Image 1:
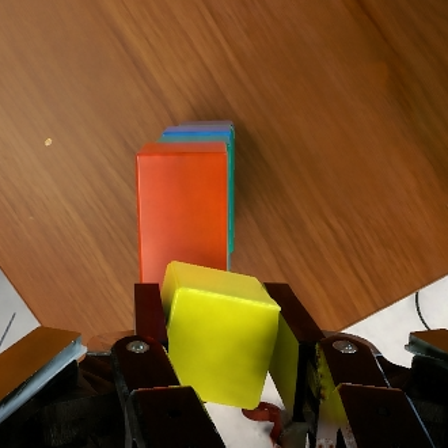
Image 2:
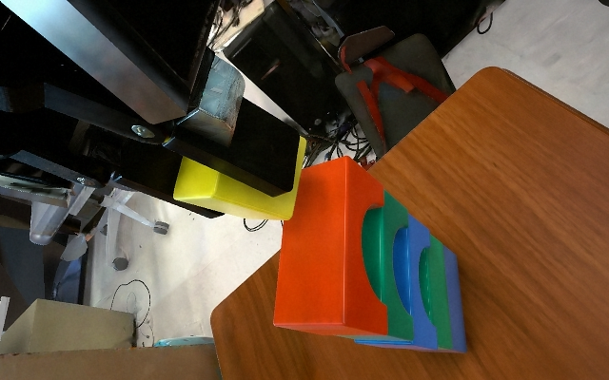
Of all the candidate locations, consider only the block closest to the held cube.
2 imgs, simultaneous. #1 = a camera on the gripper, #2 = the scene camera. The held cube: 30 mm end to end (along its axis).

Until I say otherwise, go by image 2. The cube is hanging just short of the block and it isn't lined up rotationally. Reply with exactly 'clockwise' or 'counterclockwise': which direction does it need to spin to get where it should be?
counterclockwise

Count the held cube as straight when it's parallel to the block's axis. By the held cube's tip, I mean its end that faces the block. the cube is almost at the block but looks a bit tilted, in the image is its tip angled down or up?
its tip is angled up.

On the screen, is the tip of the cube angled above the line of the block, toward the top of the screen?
Yes

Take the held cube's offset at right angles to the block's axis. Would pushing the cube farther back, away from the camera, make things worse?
Yes

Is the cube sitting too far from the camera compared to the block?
Yes

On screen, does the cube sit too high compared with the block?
Yes

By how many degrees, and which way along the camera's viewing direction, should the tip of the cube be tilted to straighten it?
5° away from the camera

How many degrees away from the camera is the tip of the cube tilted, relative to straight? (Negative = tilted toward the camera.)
-5°
